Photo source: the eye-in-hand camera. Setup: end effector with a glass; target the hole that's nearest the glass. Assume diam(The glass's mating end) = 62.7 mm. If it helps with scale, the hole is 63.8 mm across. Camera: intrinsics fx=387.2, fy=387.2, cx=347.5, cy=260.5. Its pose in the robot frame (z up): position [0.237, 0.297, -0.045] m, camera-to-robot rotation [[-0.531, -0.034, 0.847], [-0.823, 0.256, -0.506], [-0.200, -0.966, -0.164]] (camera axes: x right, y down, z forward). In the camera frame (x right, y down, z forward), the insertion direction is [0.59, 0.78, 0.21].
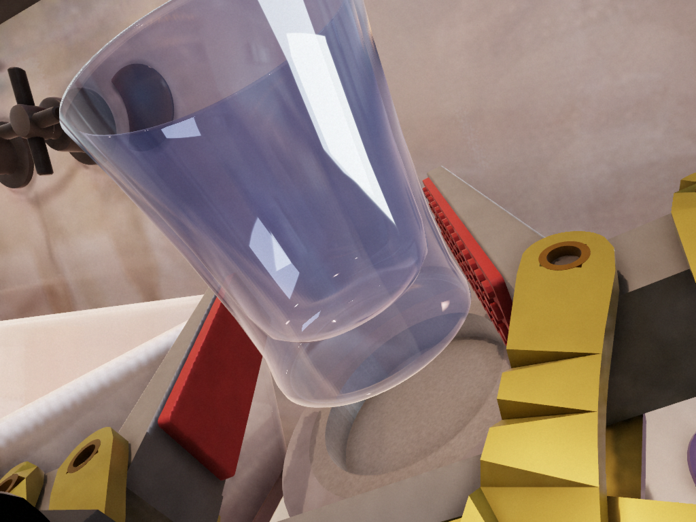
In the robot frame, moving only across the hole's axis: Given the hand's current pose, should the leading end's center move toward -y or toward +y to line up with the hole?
+y
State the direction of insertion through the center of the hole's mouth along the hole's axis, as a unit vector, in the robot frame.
[-0.16, -0.39, -0.91]
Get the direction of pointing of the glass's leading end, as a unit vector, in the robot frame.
[-0.05, -0.31, -0.95]
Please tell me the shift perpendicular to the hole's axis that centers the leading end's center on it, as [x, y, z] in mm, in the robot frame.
[0.0, 0.8, -0.3]
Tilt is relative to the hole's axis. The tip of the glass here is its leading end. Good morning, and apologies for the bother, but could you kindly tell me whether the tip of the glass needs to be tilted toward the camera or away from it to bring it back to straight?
Toward
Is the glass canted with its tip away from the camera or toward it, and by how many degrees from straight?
Tip away from the camera, 4.6°
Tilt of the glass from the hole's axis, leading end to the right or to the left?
Left
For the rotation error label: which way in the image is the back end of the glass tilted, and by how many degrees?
Right, 7.4°
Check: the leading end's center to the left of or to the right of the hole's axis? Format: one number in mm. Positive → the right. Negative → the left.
1
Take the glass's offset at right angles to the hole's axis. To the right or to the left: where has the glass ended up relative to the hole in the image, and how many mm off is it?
To the right, 1 mm
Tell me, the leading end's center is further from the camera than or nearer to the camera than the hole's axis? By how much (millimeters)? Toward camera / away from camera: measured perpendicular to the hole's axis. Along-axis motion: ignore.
0 mm
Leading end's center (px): (372, 332)
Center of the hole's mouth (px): (406, 380)
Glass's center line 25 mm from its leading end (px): (333, 263)
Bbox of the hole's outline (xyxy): [325, 312, 503, 475]
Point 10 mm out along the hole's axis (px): (388, 357)
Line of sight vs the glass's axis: 63.3°
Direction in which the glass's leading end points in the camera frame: [0.47, 0.84, 0.27]
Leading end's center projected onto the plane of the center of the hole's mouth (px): (408, 378)
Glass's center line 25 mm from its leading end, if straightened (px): (323, 268)
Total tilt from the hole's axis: 8.7°
